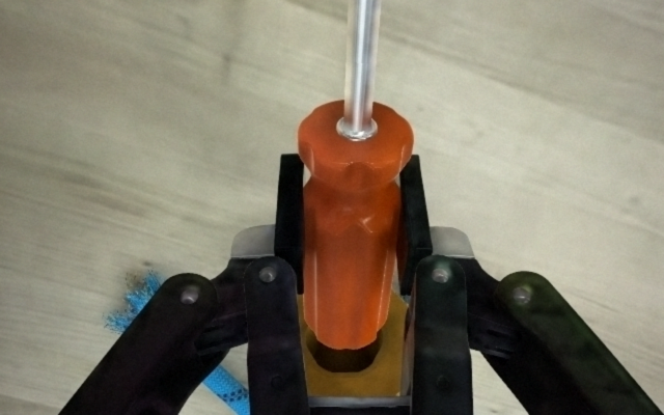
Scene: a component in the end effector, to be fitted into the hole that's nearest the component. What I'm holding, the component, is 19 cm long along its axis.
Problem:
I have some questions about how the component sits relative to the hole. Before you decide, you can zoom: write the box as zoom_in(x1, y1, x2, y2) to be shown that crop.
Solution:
zoom_in(130, 45, 500, 415)
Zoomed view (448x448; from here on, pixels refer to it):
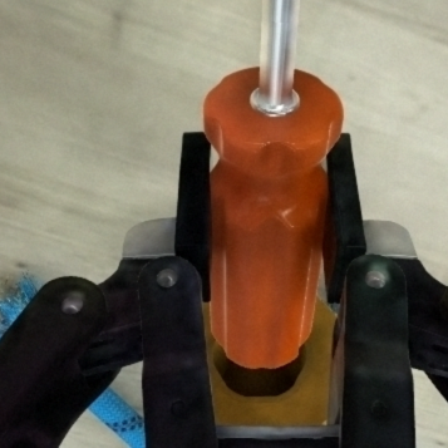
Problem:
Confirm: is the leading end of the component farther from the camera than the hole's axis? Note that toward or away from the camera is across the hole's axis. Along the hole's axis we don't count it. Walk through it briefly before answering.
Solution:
Leading end at (260, 332), hole at (259, 353)
Gap along the axis ≈ 18.6 mm
Pushed straight in, it lands at (258, 361)
Its miss has a component of 8.0 px closer to the camera
Scale that way ≈ 2.82 px/mm
Offset = 8.0 / 2.82 = 2.8 mm
=> no
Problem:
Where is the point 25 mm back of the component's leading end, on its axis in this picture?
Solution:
(263, 280)
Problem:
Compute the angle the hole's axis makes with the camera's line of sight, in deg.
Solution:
28
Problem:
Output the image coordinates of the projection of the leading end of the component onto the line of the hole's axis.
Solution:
(260, 324)
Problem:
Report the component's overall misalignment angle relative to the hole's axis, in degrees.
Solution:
4
